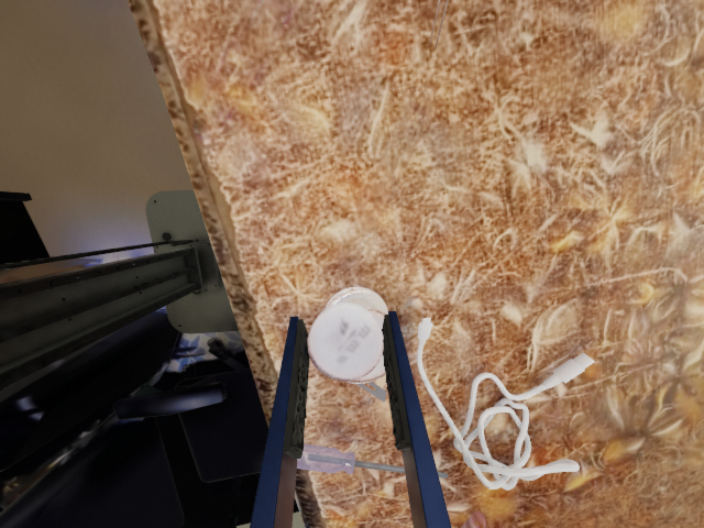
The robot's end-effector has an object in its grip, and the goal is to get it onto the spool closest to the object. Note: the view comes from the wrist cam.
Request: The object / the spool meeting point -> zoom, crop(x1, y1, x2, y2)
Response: crop(230, 240, 430, 440)
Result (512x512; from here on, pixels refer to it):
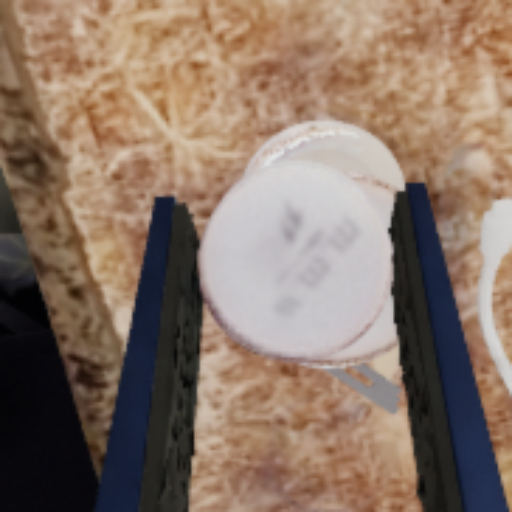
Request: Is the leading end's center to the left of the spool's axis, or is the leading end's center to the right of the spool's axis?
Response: left
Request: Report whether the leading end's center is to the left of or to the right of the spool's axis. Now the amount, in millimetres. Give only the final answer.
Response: left, 8 mm
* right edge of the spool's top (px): [441, 262]
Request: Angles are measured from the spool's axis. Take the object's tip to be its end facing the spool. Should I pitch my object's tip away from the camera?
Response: No.
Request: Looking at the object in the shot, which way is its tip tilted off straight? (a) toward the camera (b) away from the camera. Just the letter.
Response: b
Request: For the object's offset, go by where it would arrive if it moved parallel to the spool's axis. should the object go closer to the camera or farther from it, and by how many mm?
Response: farther from the camera, 15 mm
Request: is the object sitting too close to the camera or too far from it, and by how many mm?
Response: too close to the camera, 15 mm
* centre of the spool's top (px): [333, 274]
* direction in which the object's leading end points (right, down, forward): [-0.01, -0.02, 1.00]
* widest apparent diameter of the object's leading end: 181 px
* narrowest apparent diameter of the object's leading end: 178 px
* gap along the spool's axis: 13 mm
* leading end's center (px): [296, 250]
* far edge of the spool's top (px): [342, 369]
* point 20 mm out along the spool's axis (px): [341, 325]
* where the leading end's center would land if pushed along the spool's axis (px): [295, 222]
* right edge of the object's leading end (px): [386, 240]
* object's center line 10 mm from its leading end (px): [295, 266]
